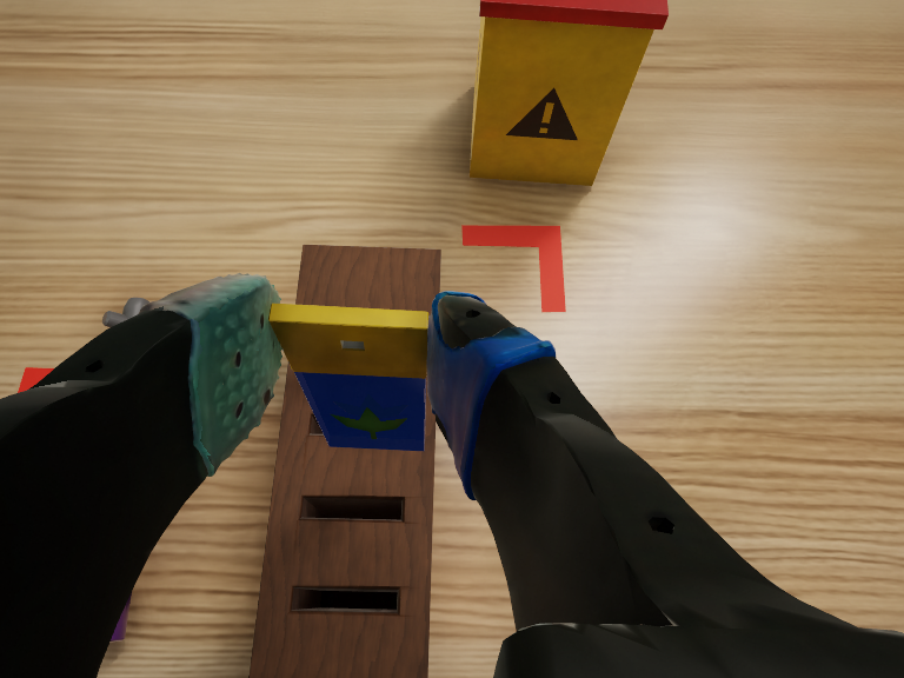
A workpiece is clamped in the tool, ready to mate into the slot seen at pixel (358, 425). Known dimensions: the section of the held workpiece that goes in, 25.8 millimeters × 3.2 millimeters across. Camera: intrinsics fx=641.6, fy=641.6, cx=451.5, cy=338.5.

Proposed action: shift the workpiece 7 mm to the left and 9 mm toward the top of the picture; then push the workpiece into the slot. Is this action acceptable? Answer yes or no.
No. Swing the workpiece's top 3° toward the bottom of the picture, pivoting on its lower end. Then make that move, and push it straight in.

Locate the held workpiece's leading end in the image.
(377, 443)

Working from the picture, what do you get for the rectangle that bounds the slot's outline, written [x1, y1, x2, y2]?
[308, 413, 407, 437]

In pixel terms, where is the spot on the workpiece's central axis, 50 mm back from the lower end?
(362, 374)

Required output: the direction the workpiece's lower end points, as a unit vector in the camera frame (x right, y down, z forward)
[-0.04, 0.42, 0.90]

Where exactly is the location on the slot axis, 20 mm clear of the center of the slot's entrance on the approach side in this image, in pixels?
(350, 406)

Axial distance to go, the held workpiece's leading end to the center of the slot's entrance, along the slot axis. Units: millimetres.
15 mm

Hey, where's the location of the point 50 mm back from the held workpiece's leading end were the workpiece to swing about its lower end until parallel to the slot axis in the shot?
(358, 386)

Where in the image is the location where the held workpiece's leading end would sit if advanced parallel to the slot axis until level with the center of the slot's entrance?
(380, 454)

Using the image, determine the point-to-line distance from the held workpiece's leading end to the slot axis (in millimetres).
11 mm
